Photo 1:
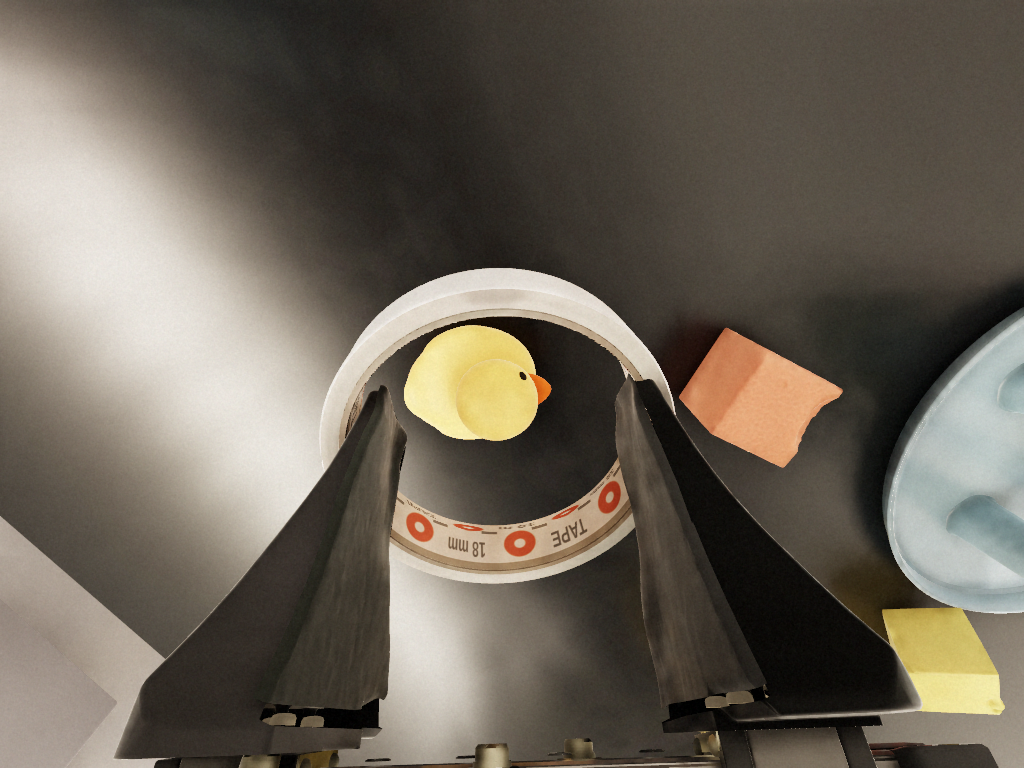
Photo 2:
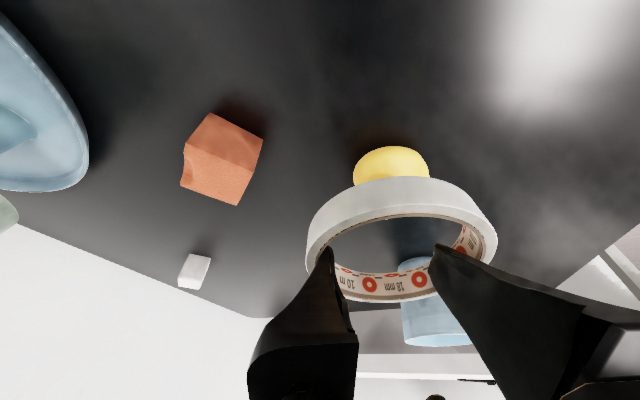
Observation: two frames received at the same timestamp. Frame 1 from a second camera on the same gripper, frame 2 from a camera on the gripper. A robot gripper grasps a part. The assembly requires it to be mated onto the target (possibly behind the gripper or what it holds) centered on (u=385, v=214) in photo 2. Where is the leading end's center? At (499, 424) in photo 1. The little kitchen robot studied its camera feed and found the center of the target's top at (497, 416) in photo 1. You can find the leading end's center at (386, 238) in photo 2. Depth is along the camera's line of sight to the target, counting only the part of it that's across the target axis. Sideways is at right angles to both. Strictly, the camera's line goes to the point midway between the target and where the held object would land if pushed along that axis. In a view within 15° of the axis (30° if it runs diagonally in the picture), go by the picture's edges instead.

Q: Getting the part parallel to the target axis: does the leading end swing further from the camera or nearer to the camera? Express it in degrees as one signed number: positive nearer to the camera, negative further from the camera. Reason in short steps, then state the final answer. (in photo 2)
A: If it were straight, the part would be seen about 60° from end-on
It's seen about 54° from end-on
Its back end leans 60 - 54 = 6° nearer to the camera, so its leading end points further from the camera
Answer: 6
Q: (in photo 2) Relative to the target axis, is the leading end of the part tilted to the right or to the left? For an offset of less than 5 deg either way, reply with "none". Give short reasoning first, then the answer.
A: Leading end at (386, 238)
10 mm back along its center line: (390, 254)
If it were straight, that would be at (390, 255)
The difference has a component of 0.5 px to the right
At about 1.96 px/mm, that's 0.5 / 1.96 = 0.3 mm
Its back end leans asin(0.3 / 10) = 2° that way, so its leading end points to the left
Answer: none
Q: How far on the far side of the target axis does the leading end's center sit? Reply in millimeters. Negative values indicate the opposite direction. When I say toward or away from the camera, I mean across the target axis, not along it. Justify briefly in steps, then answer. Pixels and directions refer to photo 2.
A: Photo 2: leading end at (386, 238), target at (385, 214)
Photo 1: leading end at (499, 424), target at (497, 416)
Let g be the gap along the axis, d the offset away from photo 2's camera, and s the offset to the right in photo 2
s ≈ -2.2 mm
In photo 2 it looks 13.6 mm out along the axis: 0.81 g + 0.59 d + 0.01 s = 13.6
In photo 1 it looks 2.3 mm out along the axis: 0.43 g - 0.83 d + 0.36 s = 2.3
Solving: g = 14.2 mm, d = 3.6 mm
Answer: 3.6
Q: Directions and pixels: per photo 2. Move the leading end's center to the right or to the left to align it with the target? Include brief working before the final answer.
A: Leading end at (386, 238), target at (385, 214)
Gap along the axis ≈ 14.2 mm
Pushed straight on, it lands at (382, 218)
Its miss has a component of 3.8 px to the left
Scale that way ≈ 1.73 px/mm
Offset = 3.8 / 1.73 = 2.2 mm
Answer: right
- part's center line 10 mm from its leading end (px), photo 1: (501, 444)
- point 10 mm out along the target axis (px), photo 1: (498, 430)
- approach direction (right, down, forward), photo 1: [-0.06, -0.36, 0.93]
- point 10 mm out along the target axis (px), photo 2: (388, 228)
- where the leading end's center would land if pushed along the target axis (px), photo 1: (498, 403)
